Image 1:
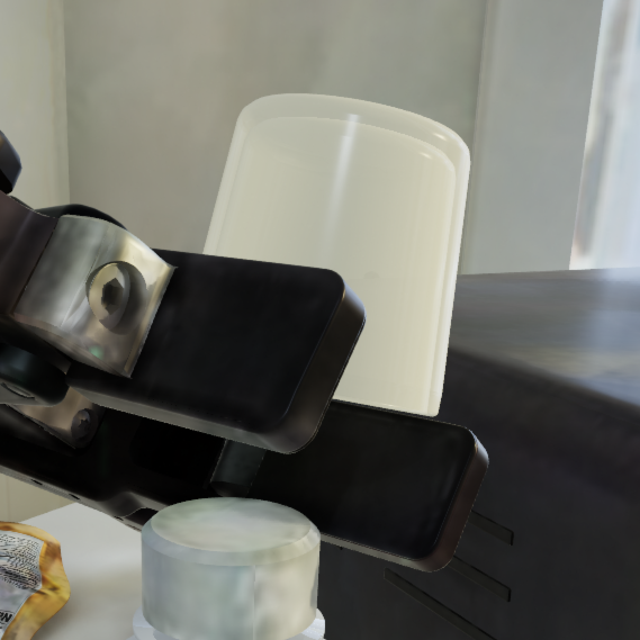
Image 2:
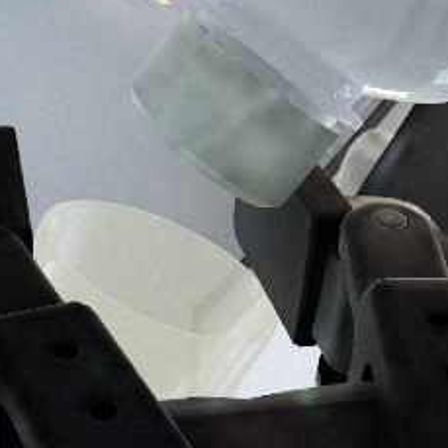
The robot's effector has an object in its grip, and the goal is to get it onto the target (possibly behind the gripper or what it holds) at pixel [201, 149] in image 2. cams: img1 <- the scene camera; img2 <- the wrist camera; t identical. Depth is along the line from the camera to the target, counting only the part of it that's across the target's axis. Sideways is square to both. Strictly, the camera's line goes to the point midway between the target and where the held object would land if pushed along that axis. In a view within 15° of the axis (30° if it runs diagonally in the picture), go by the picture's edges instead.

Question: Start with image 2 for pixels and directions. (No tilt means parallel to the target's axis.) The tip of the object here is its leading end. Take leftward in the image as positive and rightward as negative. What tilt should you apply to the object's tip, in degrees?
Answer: -13.9°

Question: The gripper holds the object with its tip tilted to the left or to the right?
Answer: The tip is tilted to the left.

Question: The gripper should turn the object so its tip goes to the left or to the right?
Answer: So the tip goes to the right.

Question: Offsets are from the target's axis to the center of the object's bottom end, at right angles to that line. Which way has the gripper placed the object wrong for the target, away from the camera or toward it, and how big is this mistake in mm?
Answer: Away from the camera, 9 mm.

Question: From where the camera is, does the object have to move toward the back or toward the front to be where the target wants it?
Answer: front

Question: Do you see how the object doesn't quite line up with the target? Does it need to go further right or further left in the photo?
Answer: It needs to go further left.

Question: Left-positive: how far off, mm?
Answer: -7 mm
